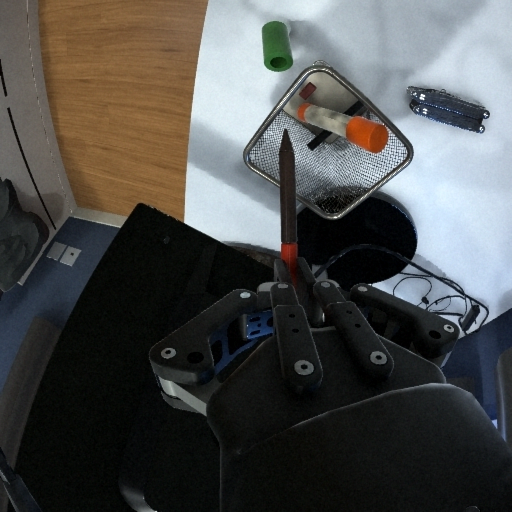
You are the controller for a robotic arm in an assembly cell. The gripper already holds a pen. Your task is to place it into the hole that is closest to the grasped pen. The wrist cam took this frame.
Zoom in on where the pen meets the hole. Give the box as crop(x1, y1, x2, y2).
crop(200, 10, 360, 170)
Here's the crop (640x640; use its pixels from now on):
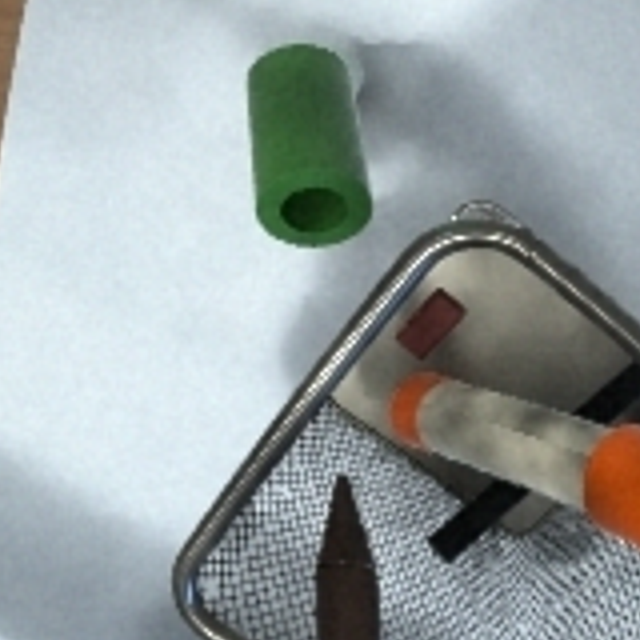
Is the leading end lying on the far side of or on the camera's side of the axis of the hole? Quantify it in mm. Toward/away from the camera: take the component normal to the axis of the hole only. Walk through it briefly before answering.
Leading end at [342, 476], hole at [314, 210]
Gap along the axis ≈ 62.7 mm
Pushed straight in, it lands at [316, 215]
Its miss has a component of 4.5 px away from the camera
Scale that way ≈ 3.5 px/mm
Offset = 4.5 / 3.5 = 1.3 mm
Answer: Far side, 1.3 mm
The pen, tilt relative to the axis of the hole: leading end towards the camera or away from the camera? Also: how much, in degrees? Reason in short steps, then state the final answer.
If it were straight, the pen would be seen about 58° from end-on
It's seen about 71° from end-on
Its rear end leans 71 - 58 = 13° away from the camera, so its leading end points towards the camera
Answer: Towards, 13 degrees
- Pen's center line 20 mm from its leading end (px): [347, 592]
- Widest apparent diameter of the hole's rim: 69 px
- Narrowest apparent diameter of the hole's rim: 45 px
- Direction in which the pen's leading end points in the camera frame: [-0.03, -0.99, -0.14]
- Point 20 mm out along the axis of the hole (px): [322, 282]
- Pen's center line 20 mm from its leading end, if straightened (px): [350, 583]
